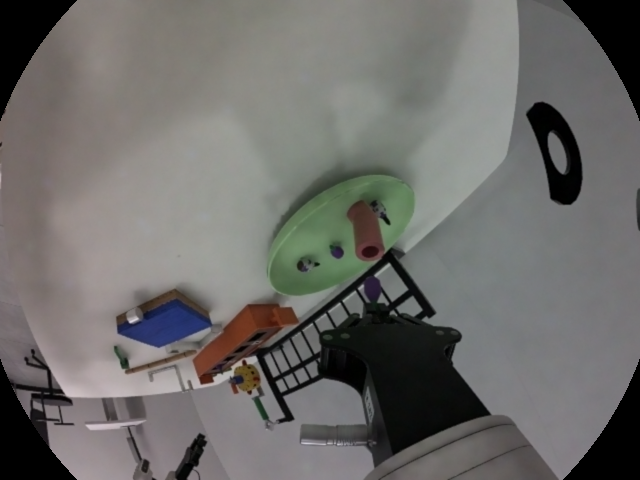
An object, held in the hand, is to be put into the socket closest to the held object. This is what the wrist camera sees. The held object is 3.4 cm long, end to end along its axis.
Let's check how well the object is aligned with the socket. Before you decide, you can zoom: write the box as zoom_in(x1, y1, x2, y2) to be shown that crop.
zoom_in(310, 230, 420, 340)
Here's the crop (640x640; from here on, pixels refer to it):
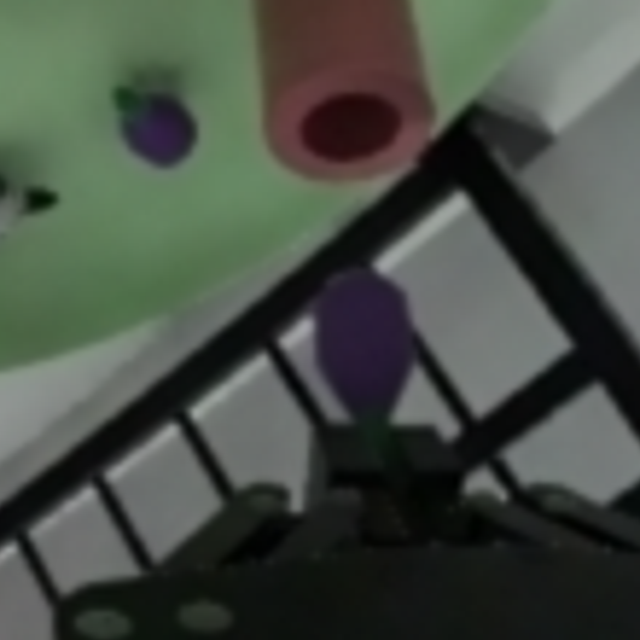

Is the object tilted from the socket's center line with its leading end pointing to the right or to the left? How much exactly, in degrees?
Right, 1 degree

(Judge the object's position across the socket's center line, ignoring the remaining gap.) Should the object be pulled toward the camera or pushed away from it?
pulled

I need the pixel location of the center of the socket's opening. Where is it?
(350, 128)

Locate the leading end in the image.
(358, 288)

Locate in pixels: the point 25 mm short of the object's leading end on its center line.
(373, 430)

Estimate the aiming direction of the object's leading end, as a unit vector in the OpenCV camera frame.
[0.04, -0.71, 0.70]

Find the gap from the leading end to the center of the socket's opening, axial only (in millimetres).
28.0 mm

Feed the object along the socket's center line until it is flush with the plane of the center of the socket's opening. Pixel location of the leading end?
(340, 151)

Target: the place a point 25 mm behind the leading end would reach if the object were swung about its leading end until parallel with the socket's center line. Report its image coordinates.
(375, 429)
